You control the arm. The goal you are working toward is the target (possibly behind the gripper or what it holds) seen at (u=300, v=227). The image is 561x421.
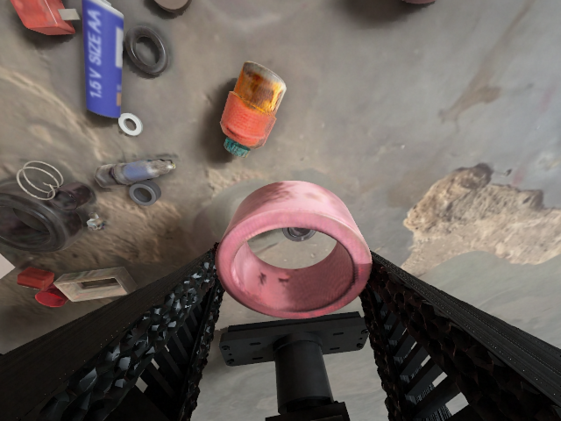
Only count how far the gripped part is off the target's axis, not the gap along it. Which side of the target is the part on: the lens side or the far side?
the lens side

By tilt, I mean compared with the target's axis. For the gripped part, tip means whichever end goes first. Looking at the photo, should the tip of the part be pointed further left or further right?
It should be pointed further left.

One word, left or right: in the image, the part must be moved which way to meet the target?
right

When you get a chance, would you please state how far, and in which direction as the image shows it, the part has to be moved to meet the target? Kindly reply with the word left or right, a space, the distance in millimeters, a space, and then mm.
right 7.3 mm

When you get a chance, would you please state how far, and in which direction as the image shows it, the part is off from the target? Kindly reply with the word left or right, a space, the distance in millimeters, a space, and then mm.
left 7.3 mm
